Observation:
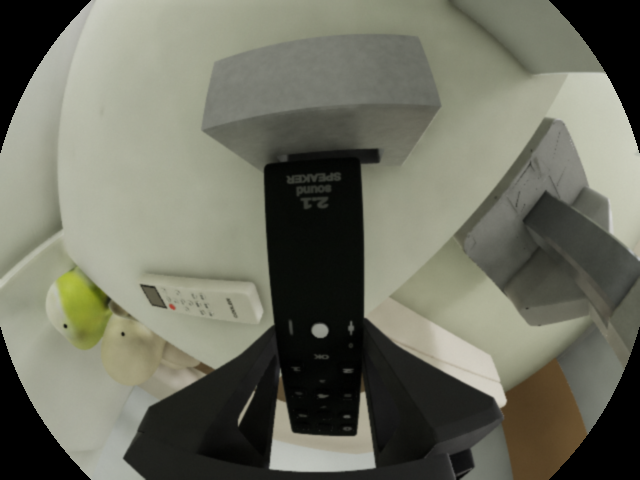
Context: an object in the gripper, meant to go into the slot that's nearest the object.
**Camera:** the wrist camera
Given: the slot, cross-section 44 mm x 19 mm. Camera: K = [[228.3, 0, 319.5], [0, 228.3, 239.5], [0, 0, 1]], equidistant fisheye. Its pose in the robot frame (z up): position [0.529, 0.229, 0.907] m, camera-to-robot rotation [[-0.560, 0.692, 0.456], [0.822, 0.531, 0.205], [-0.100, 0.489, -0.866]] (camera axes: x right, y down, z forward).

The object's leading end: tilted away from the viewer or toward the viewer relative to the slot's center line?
Toward
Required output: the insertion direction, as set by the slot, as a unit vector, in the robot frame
[-0.67, -0.56, -0.48]
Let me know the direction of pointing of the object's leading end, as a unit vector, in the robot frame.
[-0.71, -0.58, -0.40]
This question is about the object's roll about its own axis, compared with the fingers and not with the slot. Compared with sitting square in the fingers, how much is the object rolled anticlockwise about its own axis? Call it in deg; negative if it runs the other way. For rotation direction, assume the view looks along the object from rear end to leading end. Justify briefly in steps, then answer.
Across its leading end, its midline runs from (269, 166) to (359, 160)
Square in the fingers, that would run from (267, 165) to (358, 161)
So it's rolled about 6° anticlockwise
Answer: +6
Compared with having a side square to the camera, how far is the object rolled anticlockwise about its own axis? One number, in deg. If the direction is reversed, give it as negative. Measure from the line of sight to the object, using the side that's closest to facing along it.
+8
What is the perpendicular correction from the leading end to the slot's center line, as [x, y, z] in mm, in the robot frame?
[-4.8, 6.4, -0.8]
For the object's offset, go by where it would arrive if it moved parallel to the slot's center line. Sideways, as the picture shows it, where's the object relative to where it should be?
Too far left
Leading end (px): (312, 162)
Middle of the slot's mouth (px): (331, 158)
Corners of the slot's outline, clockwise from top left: (275, 156), (385, 148), (379, 163), (287, 169)
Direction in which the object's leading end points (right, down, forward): [-0.04, -0.99, -0.10]
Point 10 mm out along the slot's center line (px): (332, 180)
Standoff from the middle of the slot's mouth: 1.5 mm
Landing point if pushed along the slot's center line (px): (312, 159)
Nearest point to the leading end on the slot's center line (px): (331, 161)
